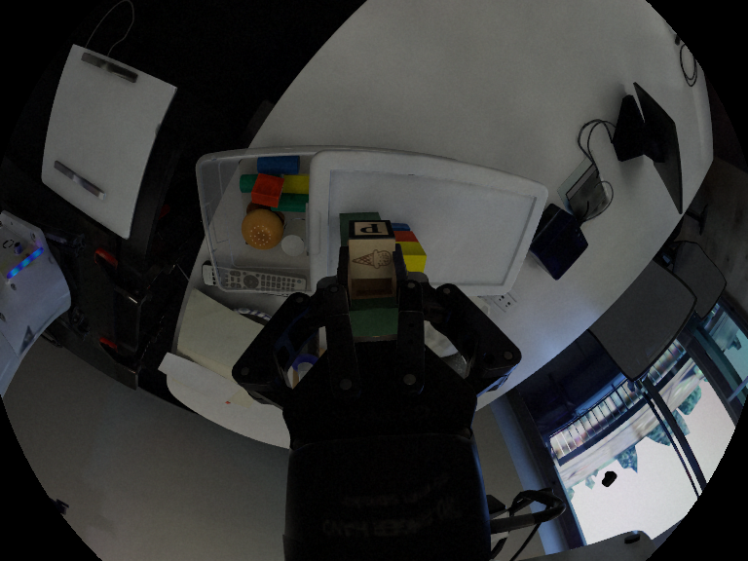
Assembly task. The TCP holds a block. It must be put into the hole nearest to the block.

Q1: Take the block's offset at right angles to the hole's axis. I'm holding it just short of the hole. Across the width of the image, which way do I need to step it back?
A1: To the right.

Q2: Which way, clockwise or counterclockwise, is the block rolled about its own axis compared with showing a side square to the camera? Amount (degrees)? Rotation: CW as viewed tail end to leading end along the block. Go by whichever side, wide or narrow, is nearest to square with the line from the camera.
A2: counterclockwise, 3.9°

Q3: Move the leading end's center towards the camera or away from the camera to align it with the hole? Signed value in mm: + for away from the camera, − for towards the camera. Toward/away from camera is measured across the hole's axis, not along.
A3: 0.2

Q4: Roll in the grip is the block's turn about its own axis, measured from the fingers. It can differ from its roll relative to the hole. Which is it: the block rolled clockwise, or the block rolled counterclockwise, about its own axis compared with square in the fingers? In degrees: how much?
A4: counterclockwise, 1.7°

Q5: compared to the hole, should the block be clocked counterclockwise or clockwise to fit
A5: counterclockwise

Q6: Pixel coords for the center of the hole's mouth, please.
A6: (375, 282)

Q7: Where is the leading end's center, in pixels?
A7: (370, 267)

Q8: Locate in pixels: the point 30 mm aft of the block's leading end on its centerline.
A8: (371, 229)

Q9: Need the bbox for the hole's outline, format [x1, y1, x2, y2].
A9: [353, 270, 400, 296]

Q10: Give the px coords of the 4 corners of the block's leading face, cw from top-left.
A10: (350, 257), (388, 257), (393, 278), (349, 279)

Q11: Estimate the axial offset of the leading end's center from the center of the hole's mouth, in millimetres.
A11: 13.0 mm

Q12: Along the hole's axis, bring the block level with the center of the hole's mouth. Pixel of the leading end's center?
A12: (370, 282)

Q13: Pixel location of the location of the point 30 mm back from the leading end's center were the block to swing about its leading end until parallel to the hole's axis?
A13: (371, 229)

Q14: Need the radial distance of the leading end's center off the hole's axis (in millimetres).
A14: 4.0 mm
